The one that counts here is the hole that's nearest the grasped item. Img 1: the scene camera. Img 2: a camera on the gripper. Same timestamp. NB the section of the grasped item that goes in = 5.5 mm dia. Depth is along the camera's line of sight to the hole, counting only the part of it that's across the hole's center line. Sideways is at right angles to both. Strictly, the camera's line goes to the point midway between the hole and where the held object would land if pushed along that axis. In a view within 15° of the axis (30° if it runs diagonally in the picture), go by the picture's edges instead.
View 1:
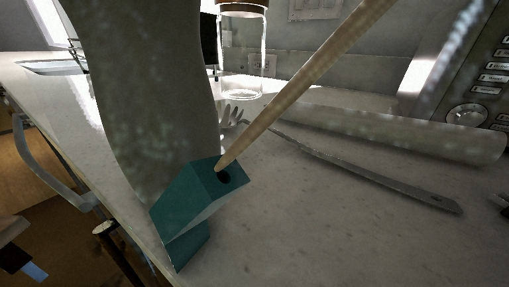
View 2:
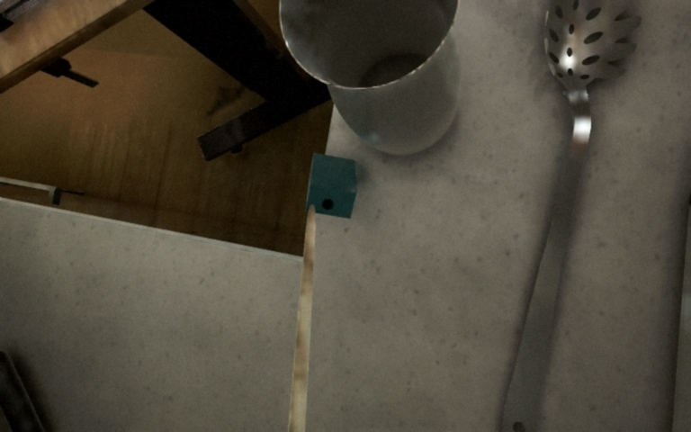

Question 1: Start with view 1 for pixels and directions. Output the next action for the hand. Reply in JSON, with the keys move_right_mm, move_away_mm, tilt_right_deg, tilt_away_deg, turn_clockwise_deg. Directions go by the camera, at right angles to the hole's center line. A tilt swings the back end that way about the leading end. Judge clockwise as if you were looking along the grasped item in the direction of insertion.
{"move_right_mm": 4.4, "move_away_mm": 9.1, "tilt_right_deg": 0, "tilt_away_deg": -1, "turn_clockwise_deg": 0}
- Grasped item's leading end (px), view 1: (215, 170)
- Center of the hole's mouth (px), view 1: (223, 176)
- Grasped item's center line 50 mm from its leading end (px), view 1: (312, 70)
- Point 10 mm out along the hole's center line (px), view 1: (236, 164)
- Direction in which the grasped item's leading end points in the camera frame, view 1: [-0.65, 0.63, 0.43]
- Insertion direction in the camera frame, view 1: [-0.64, 0.63, 0.44]
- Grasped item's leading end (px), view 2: (312, 205)
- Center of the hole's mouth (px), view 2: (327, 204)
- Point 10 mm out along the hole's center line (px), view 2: (327, 212)
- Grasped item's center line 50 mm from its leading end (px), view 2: (308, 254)
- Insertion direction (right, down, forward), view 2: [-0.01, -0.54, 0.84]
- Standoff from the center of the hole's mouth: 7 mm
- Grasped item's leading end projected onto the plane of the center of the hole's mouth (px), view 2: (312, 199)
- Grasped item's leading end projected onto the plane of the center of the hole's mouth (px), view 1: (206, 179)

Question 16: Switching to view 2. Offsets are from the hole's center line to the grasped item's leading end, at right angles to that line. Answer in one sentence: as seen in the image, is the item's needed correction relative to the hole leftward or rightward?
Its needed correction is rightward.

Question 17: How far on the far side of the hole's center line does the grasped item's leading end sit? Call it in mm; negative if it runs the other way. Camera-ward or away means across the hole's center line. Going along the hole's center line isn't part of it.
-3

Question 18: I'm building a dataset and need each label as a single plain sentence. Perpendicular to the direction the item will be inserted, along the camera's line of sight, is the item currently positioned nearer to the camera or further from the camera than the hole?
It is positioned nearer to the camera.
